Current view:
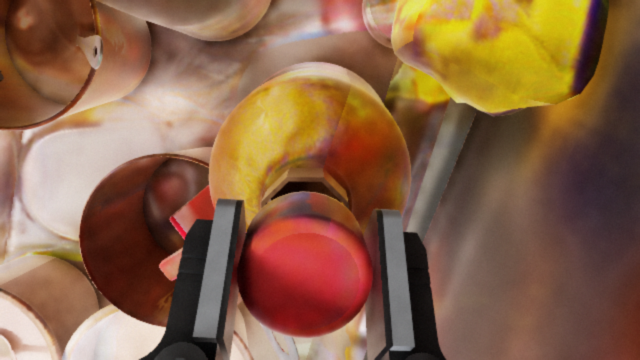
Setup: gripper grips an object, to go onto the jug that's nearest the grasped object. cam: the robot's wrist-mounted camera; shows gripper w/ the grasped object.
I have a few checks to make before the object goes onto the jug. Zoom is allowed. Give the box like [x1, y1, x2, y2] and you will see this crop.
[180, 130, 390, 340]
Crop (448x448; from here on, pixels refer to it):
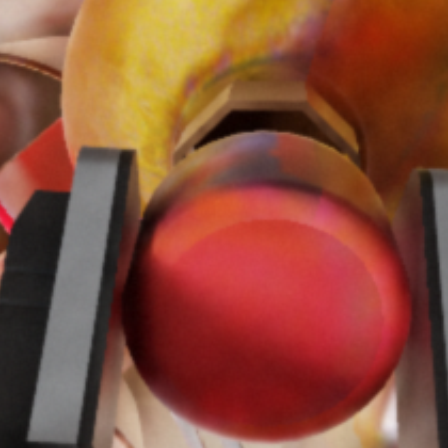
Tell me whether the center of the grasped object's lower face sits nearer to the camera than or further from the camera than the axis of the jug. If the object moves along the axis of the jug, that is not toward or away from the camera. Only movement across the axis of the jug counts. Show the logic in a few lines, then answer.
Leading end at [264, 248], jug at [266, 191]
Gap along the axis ≈ 10.8 mm
Pushed straight on, it lands at [267, 223]
Its miss has a component of 31.6 px further from the camera
Scale that way ≈ 6.29 px/mm
Offset = 31.6 / 6.29 = 5.0 mm
So: further
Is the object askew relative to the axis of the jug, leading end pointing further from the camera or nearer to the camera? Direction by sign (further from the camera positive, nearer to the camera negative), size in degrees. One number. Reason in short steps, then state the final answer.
Leading end at [264, 248]
20 mm back along its center line: [269, 318]
If it were straight, that would be at [259, 306]
The difference has a component of 11.2 px further from the camera
At about 7.66 px/mm, that's 11.2 / 7.66 = 1.5 mm
Its tail end leans asin(1.5 / 20) = 4° that way, so its leading end points nearer to the camera
So: -4
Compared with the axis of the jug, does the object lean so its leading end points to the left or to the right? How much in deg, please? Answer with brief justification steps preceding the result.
Leading end at [264, 248]
20 mm back along its center line: [269, 318]
If it were straight, that would be at [259, 306]
The difference has a component of 11.3 px to the right
At about 8.21 px/mm, that's 11.3 / 8.21 = 1.4 mm
Its tail end leans asin(1.4 / 20) = 4° that way, so its leading end points to the left
So: left, 4°
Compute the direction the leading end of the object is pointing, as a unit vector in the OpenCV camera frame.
[-0.06, -0.29, 0.96]
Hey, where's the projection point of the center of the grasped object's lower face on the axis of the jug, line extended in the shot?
[264, 214]
